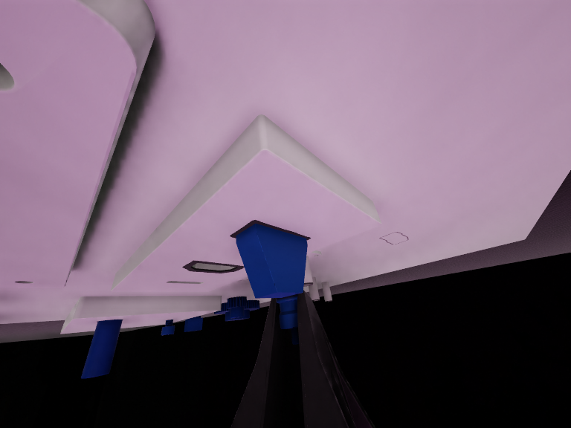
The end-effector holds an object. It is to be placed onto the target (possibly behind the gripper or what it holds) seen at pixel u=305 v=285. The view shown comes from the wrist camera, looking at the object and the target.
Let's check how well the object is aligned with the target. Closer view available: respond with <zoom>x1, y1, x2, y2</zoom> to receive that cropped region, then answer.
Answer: <zoom>240, 280, 340, 380</zoom>
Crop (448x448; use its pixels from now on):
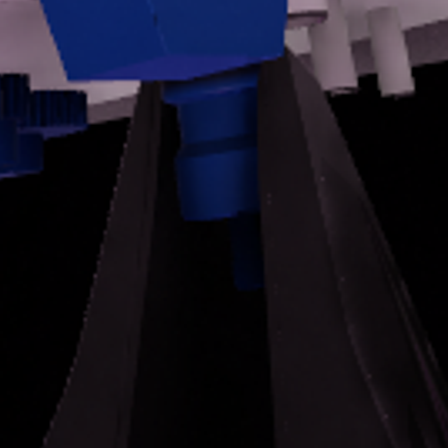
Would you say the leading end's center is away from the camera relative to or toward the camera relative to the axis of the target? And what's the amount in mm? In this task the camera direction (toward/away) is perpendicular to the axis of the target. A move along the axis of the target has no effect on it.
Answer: Unclear from this view: probably between 6.0 mm toward and 5.0 mm away. A closer look or another angle would help.
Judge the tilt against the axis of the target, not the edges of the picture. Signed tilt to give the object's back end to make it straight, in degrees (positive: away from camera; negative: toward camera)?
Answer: -3.5°
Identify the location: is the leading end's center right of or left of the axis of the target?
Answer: Left
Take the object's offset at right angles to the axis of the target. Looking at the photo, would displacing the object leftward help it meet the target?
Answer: No
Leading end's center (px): (218, 61)
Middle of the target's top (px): (293, 23)
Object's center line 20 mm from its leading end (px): (249, 268)
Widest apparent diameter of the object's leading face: 121 px
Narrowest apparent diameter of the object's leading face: 7 px
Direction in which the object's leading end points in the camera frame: [-0.15, -0.89, 0.43]
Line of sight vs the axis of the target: 81.8 deg
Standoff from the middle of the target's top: 3.0 mm
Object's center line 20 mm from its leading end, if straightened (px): (244, 270)
